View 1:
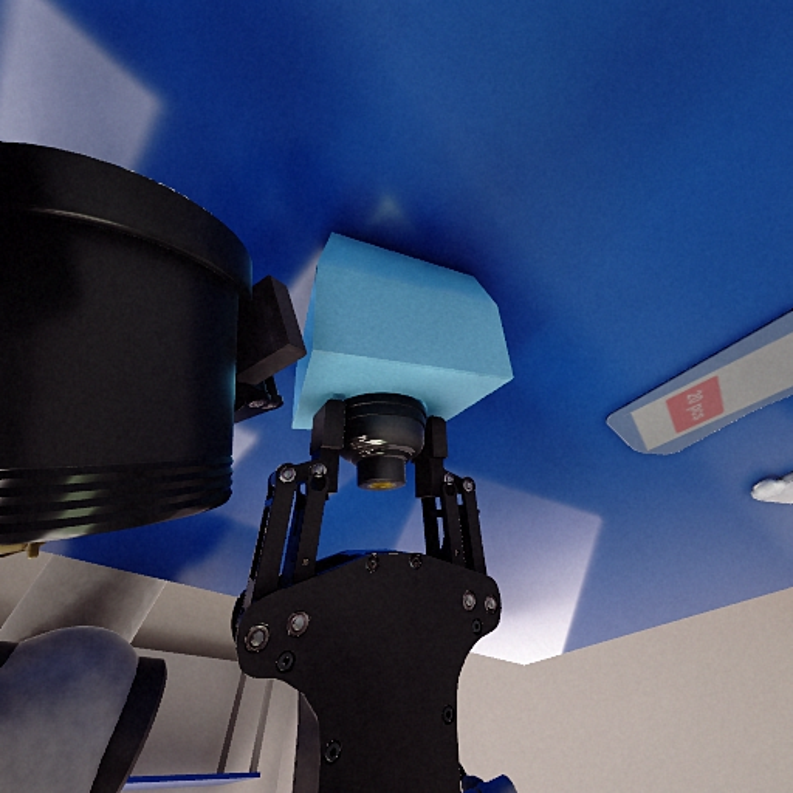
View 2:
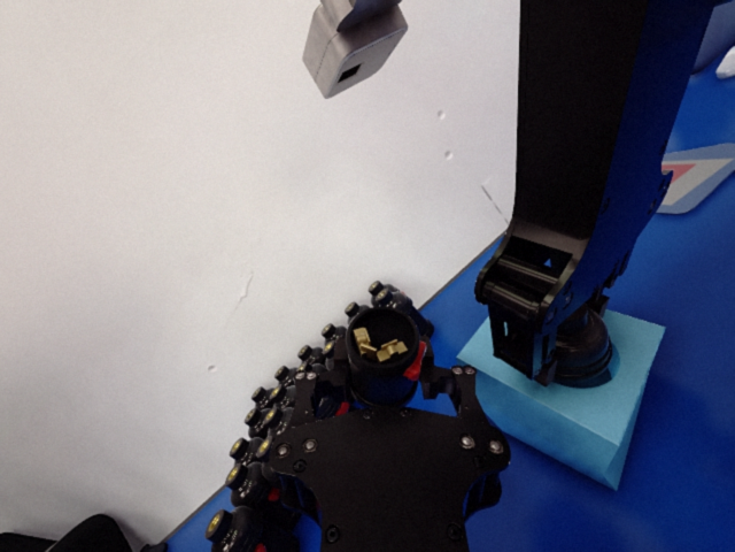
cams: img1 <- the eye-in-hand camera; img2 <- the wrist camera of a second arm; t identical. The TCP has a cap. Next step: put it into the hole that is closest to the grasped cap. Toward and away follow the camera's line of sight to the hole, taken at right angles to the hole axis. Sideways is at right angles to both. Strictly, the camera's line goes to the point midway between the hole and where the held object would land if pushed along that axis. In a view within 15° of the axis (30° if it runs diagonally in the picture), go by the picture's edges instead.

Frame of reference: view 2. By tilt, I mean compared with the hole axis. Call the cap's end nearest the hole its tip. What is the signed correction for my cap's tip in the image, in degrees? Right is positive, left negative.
-5°
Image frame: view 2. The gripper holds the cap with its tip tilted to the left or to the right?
The tip is tilted to the right.
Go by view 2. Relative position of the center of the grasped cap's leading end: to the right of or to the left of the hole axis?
Left
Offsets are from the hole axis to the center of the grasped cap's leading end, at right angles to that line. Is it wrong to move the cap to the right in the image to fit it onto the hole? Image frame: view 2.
No
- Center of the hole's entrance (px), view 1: (378, 412)
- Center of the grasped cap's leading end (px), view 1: (379, 413)
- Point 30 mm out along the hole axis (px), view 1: (381, 480)
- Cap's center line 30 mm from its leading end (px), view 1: (381, 482)
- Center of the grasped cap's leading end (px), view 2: (561, 346)
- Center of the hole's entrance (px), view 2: (567, 350)
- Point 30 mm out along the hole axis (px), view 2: (575, 311)
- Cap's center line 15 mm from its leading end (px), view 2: (561, 328)
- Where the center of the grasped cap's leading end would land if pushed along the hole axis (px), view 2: (561, 348)
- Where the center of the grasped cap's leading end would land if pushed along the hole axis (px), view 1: (379, 410)
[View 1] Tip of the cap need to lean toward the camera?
Yes
